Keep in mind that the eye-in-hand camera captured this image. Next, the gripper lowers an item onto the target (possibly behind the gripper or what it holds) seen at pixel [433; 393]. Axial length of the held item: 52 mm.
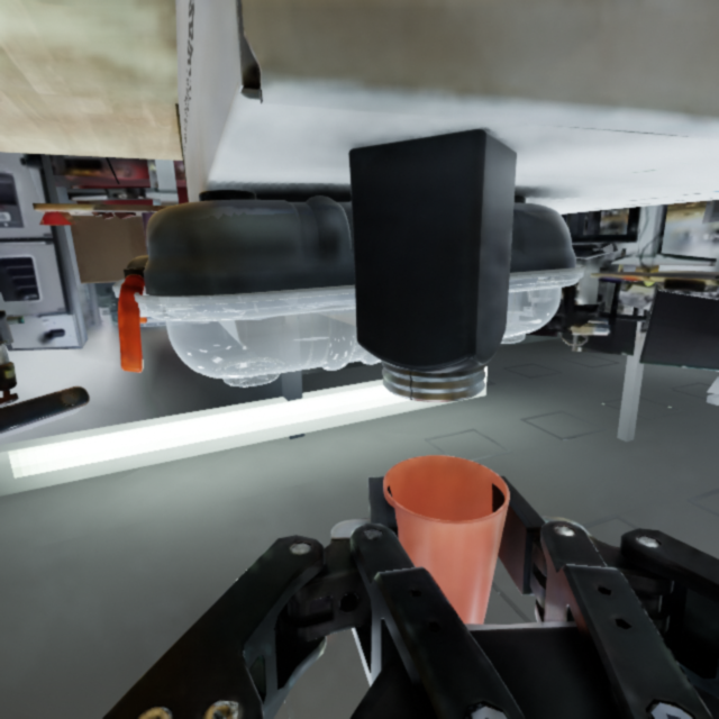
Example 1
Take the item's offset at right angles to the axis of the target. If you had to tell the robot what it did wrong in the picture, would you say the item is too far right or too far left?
I'd say it's too far right.

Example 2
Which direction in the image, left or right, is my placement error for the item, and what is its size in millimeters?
Right, 4.1 mm

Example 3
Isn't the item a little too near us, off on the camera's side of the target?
No

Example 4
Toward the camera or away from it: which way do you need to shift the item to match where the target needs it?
Toward

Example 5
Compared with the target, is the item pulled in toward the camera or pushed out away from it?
Pushed out
